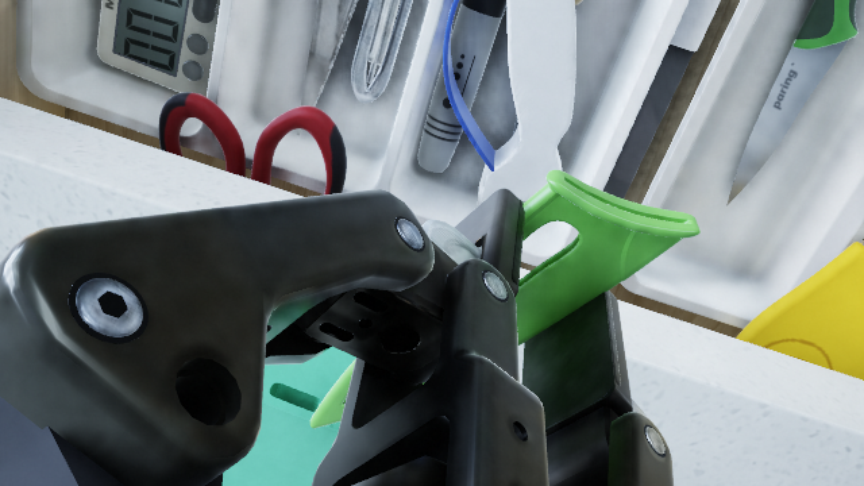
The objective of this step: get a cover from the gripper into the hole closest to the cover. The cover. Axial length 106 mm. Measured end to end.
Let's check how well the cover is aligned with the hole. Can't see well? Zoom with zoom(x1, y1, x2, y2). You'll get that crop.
zoom(240, 336, 390, 486)
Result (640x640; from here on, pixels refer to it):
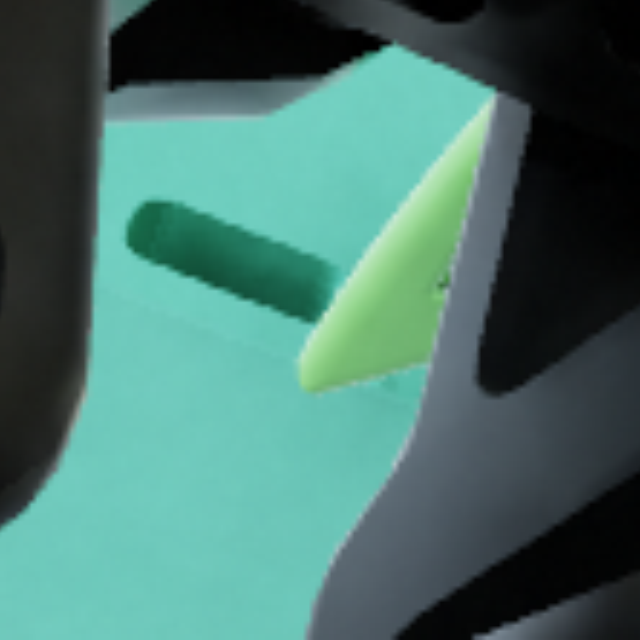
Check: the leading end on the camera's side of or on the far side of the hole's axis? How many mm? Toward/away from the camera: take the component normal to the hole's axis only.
18.0 mm to the camera's side
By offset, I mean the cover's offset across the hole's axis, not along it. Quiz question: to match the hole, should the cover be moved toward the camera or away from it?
Away from it
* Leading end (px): (314, 367)
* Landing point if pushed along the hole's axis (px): (265, 486)
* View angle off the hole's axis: 48 deg
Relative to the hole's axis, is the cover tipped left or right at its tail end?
Right
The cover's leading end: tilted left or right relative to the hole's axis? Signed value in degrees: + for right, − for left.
-27
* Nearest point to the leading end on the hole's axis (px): (282, 145)
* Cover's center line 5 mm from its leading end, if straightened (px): (337, 308)
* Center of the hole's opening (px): (238, 261)
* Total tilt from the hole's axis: 28 deg
